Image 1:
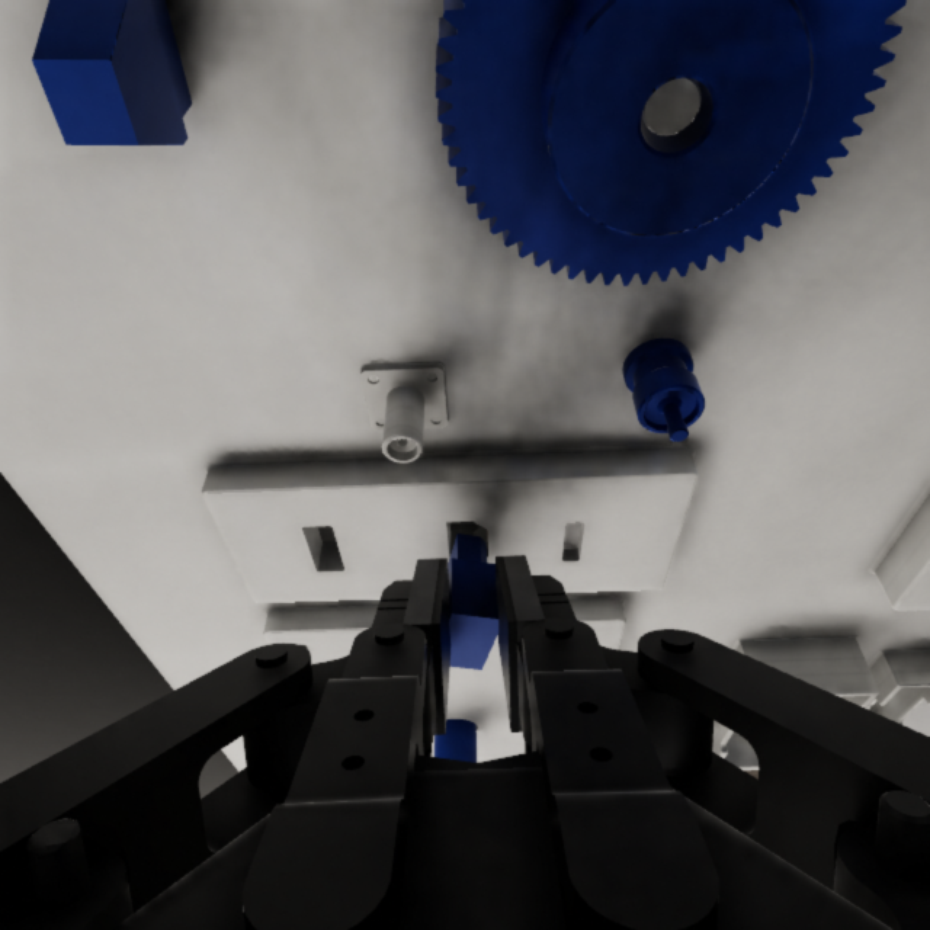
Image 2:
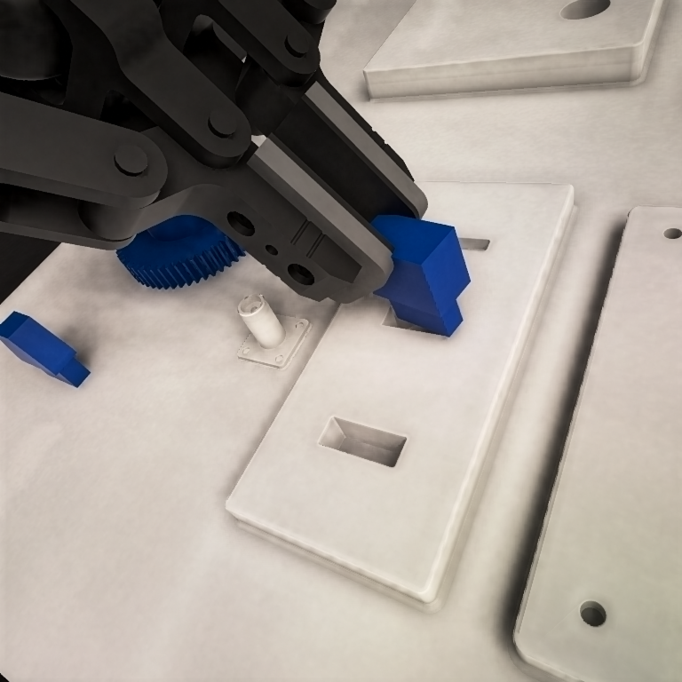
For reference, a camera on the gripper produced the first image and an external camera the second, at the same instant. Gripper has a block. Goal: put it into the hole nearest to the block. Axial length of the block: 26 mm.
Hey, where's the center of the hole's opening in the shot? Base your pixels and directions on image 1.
(467, 544)
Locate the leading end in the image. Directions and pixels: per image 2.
(431, 316)
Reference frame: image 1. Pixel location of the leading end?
(465, 556)
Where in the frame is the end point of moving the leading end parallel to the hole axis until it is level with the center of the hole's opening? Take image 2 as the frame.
(432, 319)
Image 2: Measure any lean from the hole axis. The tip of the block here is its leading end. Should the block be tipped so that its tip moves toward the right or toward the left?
Its tip should move toward the left.
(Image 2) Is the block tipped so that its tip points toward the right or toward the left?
Its tip points toward the right.
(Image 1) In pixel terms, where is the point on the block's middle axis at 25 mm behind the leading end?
(467, 638)
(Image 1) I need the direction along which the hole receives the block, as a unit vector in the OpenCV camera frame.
[-0.01, -0.73, 0.68]
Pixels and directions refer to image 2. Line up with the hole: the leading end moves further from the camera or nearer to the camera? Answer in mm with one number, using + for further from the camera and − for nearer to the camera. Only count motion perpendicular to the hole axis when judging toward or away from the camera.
2.6
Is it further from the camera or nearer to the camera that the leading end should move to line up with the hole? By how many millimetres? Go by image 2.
further, 2.6 mm
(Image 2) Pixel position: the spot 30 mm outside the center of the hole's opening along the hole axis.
(392, 224)
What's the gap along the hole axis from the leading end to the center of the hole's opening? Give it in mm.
1.2 mm
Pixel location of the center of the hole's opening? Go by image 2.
(420, 315)
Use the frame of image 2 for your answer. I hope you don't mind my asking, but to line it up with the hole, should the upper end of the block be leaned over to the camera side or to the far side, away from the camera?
Camera side
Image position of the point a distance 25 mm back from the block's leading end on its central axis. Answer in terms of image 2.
(401, 240)
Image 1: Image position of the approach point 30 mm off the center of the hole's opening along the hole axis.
(470, 651)
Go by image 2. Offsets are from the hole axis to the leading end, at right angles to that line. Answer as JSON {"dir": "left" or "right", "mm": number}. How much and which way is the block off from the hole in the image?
{"dir": "right", "mm": 2.6}
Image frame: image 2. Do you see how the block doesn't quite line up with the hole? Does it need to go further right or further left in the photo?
It needs to go further left.
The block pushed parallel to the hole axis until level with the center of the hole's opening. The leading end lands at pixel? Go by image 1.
(465, 552)
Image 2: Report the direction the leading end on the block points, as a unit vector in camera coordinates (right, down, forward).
[0.38, 0.63, 0.67]
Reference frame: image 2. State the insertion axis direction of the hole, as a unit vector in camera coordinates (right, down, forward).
[0.31, 0.62, 0.72]
